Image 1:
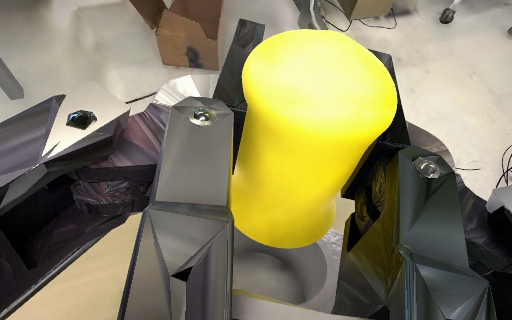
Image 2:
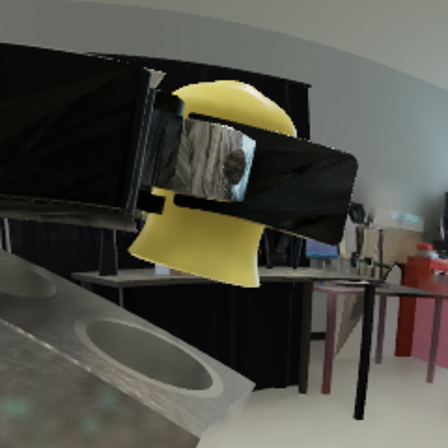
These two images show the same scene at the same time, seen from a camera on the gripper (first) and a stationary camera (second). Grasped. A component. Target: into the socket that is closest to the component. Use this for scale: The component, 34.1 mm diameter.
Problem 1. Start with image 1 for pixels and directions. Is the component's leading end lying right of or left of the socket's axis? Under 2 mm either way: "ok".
Left

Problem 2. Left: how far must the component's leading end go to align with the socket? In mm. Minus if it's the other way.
-6.5

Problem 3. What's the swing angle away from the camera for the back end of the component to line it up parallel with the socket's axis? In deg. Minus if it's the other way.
10
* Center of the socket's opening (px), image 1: (276, 255)
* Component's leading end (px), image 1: (278, 196)
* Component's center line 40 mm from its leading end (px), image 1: (320, 81)
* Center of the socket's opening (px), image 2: (150, 353)
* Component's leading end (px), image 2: (193, 268)
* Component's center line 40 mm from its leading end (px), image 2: (230, 119)
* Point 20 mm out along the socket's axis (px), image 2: (182, 283)
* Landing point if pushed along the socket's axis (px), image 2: (156, 348)
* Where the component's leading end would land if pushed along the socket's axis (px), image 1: (258, 247)

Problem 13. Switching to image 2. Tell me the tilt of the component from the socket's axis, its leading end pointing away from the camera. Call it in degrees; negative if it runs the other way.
-2

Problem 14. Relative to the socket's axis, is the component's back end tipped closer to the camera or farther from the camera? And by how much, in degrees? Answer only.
Farther, 2 degrees

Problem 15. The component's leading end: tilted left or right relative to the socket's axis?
Right

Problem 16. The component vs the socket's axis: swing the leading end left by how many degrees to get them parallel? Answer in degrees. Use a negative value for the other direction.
10

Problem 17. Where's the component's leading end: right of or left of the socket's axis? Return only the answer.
Right

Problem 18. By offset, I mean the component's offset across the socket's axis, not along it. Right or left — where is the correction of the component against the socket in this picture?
Left
